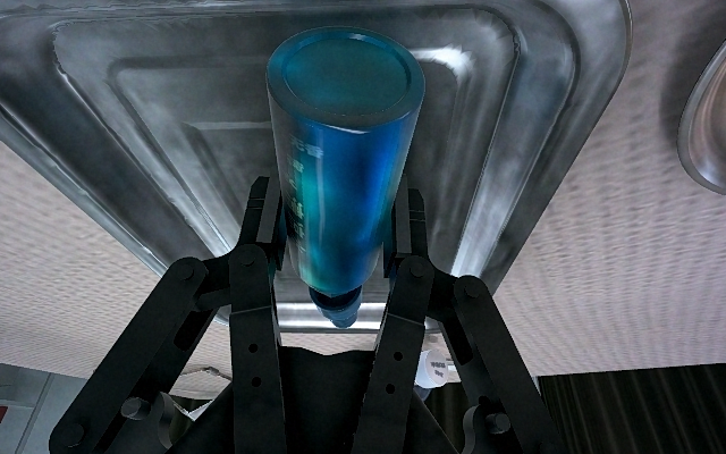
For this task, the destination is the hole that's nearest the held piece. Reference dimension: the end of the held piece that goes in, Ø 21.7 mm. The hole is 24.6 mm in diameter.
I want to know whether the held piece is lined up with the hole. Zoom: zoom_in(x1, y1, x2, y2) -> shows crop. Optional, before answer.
zoom_in(220, 140, 390, 310)
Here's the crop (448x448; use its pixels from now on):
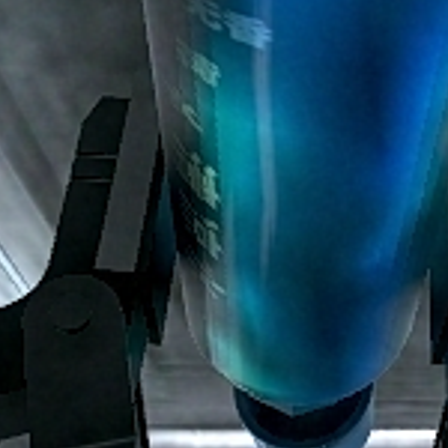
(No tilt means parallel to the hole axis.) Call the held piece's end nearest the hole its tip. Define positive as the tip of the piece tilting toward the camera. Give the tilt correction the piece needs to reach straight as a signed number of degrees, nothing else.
3
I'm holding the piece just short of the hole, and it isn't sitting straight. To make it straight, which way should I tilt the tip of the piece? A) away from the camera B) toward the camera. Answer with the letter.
B
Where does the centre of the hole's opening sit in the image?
[303, 383]
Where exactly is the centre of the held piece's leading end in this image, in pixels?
[297, 359]
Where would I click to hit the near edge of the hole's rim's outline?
[318, 438]
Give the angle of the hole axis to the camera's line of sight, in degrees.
25
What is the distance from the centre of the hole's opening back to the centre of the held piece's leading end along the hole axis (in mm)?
12.0
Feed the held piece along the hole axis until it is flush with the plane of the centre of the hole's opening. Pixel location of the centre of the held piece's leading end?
[304, 384]
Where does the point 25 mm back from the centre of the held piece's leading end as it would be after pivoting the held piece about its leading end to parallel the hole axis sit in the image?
[279, 298]
